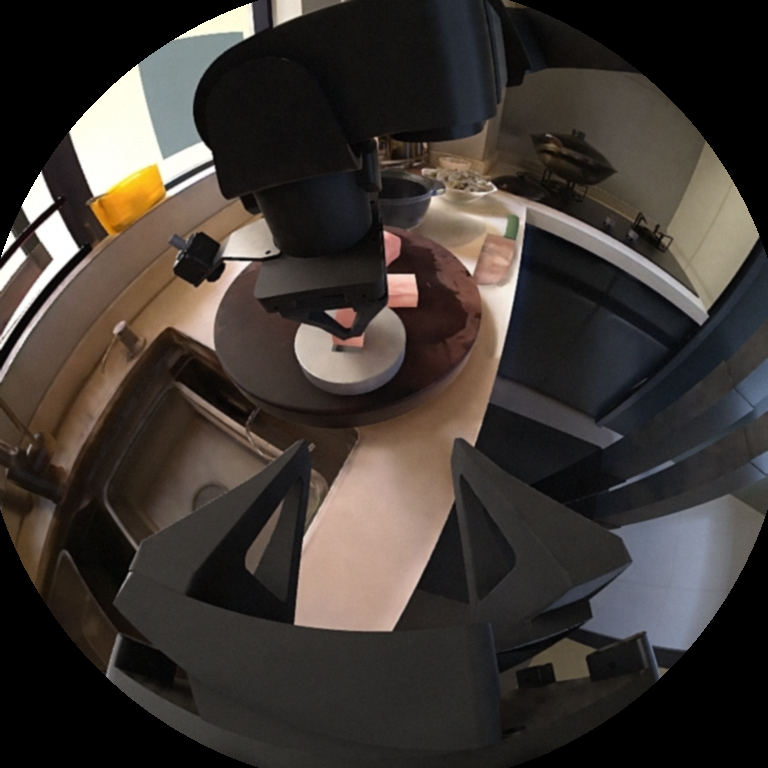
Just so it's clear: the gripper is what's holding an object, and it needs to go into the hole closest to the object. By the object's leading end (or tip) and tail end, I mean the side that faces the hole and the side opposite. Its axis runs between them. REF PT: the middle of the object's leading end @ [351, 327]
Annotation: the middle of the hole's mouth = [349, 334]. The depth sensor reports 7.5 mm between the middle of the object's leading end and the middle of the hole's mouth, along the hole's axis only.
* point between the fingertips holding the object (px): [351, 322]
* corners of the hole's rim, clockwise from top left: [339, 318], [366, 319], [360, 353], [331, 351]
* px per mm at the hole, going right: 1.1
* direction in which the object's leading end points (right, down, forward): [-0.08, 0.38, 0.92]
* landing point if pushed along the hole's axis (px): [351, 333]
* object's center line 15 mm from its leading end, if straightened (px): [349, 316]
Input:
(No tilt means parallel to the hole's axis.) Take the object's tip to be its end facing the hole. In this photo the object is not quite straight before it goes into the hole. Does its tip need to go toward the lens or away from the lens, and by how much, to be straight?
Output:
Toward the lens, 10°
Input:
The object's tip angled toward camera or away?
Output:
away
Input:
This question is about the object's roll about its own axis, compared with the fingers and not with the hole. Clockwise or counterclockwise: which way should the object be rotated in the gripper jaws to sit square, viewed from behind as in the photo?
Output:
Counterclockwise
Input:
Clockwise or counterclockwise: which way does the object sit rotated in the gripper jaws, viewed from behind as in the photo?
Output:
Clockwise
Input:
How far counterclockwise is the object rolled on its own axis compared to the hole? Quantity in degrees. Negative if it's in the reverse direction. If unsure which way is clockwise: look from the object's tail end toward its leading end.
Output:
0
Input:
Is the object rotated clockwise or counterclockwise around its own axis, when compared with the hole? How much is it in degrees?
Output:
0°
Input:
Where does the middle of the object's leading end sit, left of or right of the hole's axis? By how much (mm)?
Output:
right, 2.4 mm
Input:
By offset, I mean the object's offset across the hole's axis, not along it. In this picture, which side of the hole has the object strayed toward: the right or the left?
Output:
It has strayed toward the right.
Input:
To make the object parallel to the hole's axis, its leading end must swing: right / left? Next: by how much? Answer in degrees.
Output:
right, 3°
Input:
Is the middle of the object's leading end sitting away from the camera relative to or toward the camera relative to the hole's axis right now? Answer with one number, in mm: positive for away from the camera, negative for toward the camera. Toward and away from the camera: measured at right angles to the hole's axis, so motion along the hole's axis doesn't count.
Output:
+1.2
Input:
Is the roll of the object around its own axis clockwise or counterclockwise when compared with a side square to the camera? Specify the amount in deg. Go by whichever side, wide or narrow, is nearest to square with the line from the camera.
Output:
clockwise, 10°
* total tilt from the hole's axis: 10°
